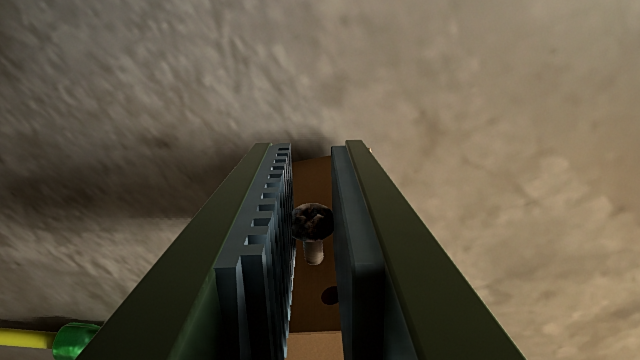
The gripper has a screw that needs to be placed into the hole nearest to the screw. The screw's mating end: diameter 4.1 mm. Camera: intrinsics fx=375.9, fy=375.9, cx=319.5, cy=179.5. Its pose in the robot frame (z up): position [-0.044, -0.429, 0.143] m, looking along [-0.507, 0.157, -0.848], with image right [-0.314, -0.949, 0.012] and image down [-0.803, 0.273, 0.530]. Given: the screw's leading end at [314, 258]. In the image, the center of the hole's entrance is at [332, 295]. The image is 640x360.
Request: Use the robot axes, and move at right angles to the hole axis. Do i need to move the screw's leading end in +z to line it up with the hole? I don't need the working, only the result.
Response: no
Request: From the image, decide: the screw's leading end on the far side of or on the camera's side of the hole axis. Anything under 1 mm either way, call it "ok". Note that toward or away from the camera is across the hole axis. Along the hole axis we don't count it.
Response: camera's side
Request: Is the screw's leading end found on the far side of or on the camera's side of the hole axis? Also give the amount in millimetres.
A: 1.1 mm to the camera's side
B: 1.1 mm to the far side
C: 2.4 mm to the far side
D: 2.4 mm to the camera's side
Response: D
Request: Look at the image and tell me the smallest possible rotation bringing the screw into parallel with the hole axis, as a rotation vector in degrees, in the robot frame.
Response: [0, 5, 15]
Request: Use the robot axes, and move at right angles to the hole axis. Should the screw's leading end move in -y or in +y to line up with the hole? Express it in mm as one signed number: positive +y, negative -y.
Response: 0.3
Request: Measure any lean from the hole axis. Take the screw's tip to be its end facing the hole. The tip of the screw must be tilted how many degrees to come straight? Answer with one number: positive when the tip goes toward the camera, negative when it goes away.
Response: +9°
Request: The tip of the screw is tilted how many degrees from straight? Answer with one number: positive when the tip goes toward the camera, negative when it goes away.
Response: -9°
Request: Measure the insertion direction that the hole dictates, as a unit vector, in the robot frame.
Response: [-1.00, 0.02, 0.00]
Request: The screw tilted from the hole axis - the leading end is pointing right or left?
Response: left
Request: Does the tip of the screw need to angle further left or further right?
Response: Further right
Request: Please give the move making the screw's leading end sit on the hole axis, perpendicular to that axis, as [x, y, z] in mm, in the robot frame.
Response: [0.0, 0.3, -2.4]
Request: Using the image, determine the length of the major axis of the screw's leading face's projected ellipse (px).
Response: 19 px
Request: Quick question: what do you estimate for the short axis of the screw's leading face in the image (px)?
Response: 14 px
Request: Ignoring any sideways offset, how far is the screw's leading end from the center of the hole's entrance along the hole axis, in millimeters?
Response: 15.3 mm
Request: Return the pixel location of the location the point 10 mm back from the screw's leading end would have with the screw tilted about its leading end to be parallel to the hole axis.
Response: [299, 224]
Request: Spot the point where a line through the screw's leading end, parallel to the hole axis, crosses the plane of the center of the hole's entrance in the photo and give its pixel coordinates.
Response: [333, 302]
